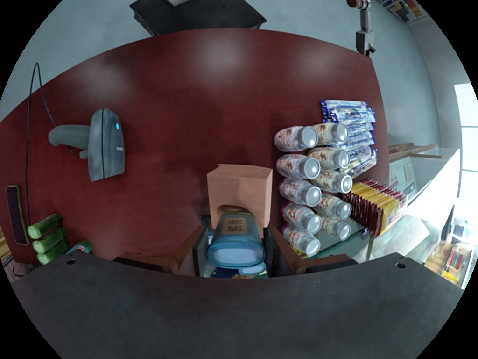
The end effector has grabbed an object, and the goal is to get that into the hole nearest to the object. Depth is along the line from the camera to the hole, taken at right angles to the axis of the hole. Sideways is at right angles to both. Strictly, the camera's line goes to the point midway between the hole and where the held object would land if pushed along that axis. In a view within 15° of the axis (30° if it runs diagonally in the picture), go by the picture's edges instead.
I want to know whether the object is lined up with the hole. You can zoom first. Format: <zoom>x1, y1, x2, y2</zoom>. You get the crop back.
<zoom>180, 190, 290, 300</zoom>
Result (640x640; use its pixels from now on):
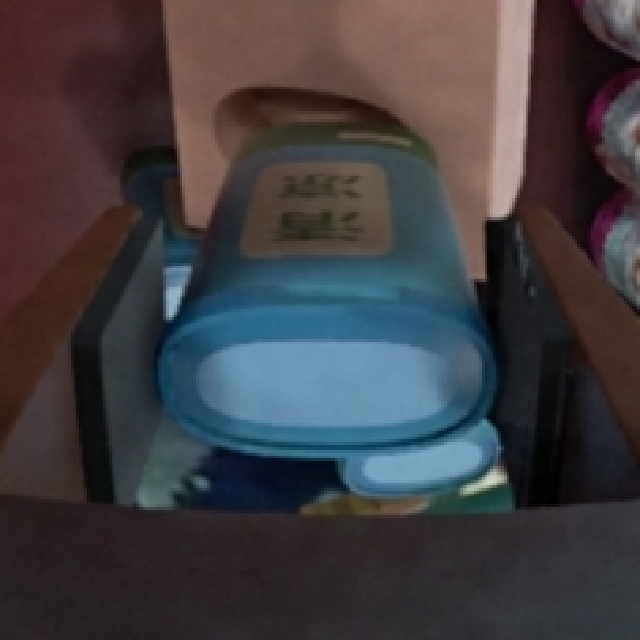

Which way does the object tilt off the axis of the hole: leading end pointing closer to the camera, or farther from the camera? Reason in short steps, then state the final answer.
Leading end at x=334, y=174
50 mm back along its center line: x=330, y=288
If it were straight, that would be at x=223, y=343
The difference has a component of 85.4 px closer to the camera
At about 4.72 px/mm, that's 85.4 / 4.72 = 18.1 mm
Its back end leans asin(18.1 / 50) = 21° that way, so its leading end points farther from the camera
Answer: farther

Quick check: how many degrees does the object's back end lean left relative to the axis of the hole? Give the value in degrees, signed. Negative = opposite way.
-9
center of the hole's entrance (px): x=313, y=145
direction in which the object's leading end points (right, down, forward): [0.00, -0.10, 1.00]
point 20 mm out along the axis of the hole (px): x=274, y=199
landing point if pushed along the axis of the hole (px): x=347, y=154
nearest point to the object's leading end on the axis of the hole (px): x=299, y=164
